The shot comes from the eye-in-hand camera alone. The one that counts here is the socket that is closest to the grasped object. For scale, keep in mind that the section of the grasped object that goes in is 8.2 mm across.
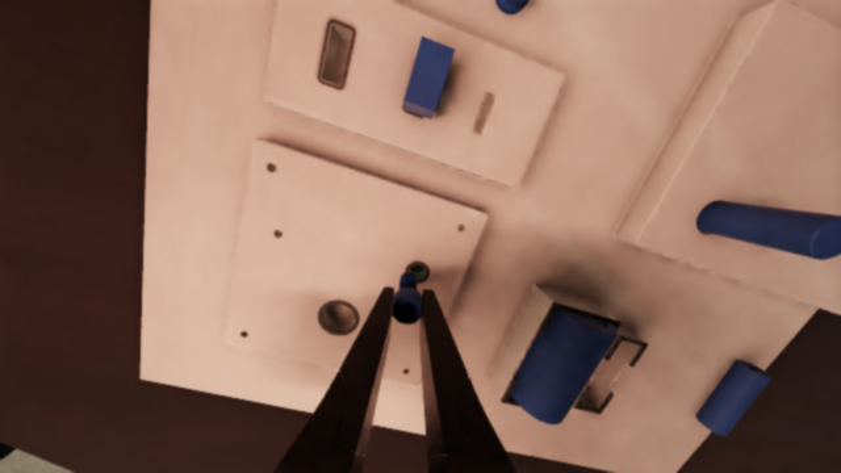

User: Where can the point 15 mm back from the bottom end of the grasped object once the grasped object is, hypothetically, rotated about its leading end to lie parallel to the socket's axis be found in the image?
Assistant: (407, 294)

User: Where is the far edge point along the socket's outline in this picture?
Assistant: (417, 280)

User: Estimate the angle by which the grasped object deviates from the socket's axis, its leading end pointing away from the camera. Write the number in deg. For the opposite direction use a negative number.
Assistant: 0

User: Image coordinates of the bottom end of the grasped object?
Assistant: (408, 279)

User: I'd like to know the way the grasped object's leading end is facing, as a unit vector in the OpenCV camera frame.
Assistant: [-0.04, -0.29, 0.96]

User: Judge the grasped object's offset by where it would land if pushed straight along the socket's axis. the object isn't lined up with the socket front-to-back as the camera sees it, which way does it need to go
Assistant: forward, toward the camera

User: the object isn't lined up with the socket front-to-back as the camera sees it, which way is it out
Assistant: back, away from the camera

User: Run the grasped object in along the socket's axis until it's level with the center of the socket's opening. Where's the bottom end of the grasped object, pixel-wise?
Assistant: (408, 277)

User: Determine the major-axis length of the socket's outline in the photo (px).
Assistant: 17

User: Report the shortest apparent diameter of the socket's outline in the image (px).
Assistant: 16

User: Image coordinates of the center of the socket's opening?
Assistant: (417, 272)

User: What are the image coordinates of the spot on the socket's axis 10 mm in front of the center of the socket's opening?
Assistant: (418, 281)

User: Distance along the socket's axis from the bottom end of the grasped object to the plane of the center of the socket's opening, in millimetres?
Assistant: 2.7 mm

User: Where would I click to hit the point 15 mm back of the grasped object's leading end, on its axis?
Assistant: (407, 294)

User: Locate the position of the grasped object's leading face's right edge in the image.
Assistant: (416, 279)
